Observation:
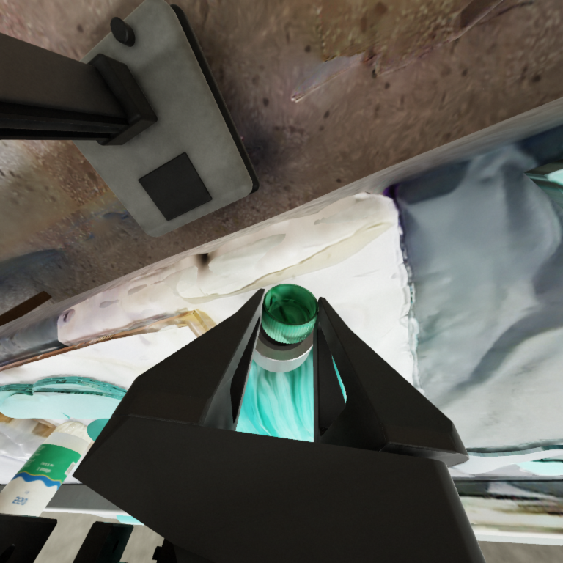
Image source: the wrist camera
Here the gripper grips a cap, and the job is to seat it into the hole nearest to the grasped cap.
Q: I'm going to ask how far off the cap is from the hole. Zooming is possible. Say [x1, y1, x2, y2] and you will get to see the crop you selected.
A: [220, 280, 350, 410]
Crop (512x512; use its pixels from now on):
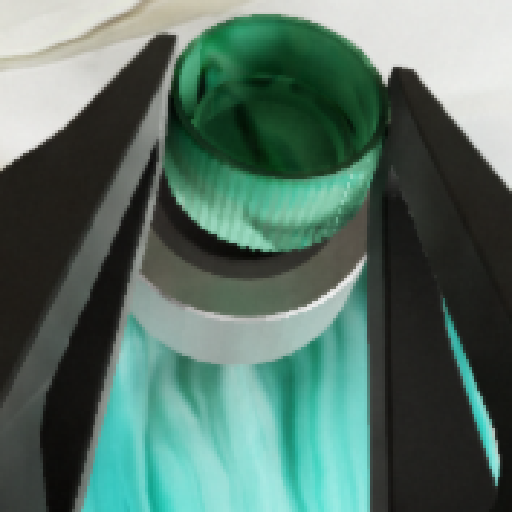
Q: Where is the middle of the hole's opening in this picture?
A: [243, 175]
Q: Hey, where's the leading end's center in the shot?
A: [265, 162]
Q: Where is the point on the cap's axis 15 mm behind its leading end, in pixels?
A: [279, 98]
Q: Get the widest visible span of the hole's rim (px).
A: 175 px
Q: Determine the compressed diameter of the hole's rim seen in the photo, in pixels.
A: 158 px
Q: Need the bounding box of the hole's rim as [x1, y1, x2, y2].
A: [156, 101, 330, 260]
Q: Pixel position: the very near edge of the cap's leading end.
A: [250, 253]
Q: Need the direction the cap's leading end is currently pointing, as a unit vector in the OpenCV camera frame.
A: [-0.11, 0.74, 0.67]
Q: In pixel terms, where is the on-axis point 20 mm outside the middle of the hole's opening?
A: [252, 121]
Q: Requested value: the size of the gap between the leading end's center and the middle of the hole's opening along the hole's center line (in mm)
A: 28.3 mm
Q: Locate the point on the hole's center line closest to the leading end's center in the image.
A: [257, 94]
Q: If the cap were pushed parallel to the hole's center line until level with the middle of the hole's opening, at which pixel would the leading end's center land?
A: [250, 237]
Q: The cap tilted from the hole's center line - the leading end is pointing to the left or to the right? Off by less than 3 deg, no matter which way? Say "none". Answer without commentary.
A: none
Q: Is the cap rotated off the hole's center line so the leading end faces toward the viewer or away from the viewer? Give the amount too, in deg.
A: toward, 9 deg
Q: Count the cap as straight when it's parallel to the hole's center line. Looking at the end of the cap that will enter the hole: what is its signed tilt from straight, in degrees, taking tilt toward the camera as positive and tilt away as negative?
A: 9°
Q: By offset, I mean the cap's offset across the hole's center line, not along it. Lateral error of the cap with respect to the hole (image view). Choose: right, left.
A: Right
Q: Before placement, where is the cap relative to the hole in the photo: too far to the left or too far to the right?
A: It's too far to the right.
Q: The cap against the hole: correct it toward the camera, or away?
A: away
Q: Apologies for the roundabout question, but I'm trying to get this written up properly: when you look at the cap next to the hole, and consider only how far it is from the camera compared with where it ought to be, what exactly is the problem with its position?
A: It's too close to the camera
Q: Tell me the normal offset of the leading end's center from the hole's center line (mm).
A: 12.3 mm
